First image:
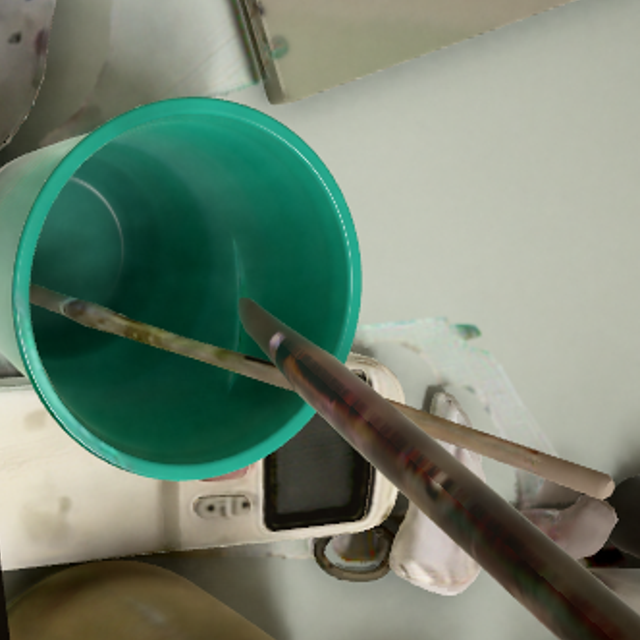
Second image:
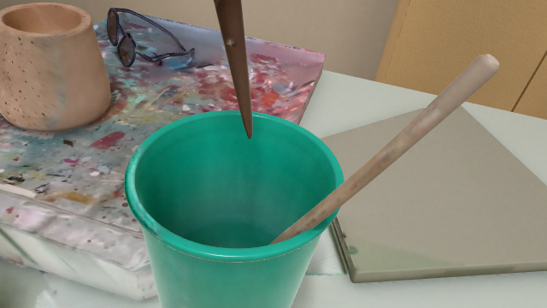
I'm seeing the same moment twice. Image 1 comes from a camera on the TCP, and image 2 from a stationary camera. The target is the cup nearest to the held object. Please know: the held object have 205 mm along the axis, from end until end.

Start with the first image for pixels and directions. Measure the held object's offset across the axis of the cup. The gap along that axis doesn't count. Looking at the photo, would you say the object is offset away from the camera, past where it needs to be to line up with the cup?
Yes

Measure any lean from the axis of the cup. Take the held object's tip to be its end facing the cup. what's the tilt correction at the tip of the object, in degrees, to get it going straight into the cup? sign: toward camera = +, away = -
+10°

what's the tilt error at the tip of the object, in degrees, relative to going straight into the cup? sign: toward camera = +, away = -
-10°

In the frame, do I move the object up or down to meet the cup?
up

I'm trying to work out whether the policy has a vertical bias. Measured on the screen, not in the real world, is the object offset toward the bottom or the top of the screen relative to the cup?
Bottom

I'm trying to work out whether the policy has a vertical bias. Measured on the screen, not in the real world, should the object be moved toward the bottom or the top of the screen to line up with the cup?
Top

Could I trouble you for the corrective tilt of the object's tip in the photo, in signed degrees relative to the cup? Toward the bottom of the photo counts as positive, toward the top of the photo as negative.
+7°
